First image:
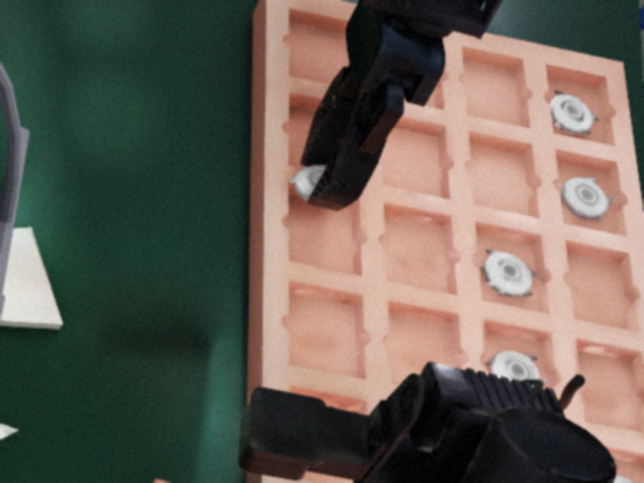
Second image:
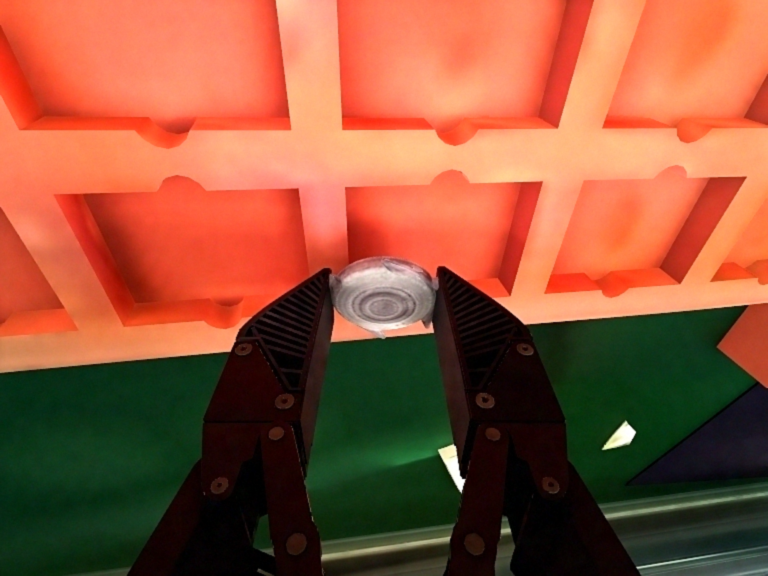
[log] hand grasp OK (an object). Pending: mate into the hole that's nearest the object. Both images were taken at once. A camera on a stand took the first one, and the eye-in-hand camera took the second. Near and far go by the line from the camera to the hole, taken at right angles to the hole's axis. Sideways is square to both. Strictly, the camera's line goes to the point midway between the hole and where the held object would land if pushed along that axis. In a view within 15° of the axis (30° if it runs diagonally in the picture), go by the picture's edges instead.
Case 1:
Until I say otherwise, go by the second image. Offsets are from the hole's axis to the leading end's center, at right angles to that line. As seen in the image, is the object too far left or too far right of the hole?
Too far left
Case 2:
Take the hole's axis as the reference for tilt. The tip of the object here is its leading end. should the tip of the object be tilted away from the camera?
yes
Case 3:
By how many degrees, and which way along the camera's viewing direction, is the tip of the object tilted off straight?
11° toward the camera
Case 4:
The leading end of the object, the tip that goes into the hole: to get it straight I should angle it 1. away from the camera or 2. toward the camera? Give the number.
1
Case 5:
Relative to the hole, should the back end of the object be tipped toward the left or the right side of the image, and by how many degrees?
Toward the right side, 14 degrees
